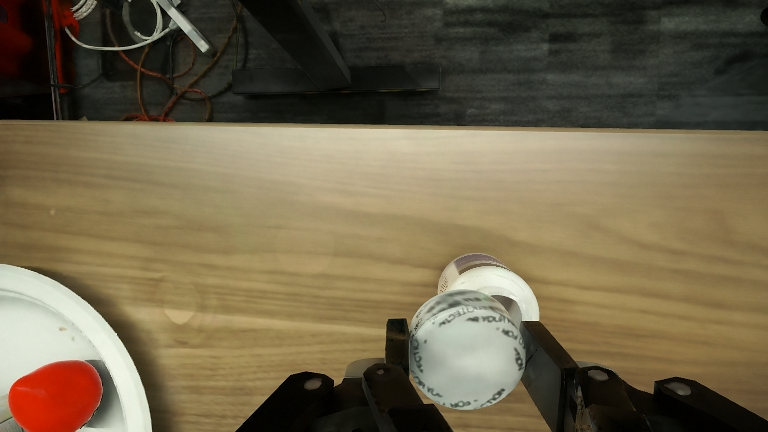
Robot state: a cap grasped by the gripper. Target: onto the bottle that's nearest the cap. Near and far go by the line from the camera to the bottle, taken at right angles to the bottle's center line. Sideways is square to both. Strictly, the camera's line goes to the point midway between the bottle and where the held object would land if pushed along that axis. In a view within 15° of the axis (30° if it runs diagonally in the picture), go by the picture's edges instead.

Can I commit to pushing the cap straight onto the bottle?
No. Swing the cap's rear end 13° toward the camera, pivoting on its leading end. Shift the cap 14.7 mm right and 10.7 mm away from the camera. Then slide it straight on.

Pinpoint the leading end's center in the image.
[460, 335]

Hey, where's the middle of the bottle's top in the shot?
[496, 327]

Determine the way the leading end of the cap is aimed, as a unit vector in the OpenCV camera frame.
[0.01, -0.25, 0.97]

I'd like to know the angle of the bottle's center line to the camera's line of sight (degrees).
18°

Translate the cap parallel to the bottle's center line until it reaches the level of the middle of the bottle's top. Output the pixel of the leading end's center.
[455, 316]

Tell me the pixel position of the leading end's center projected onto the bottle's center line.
[508, 348]
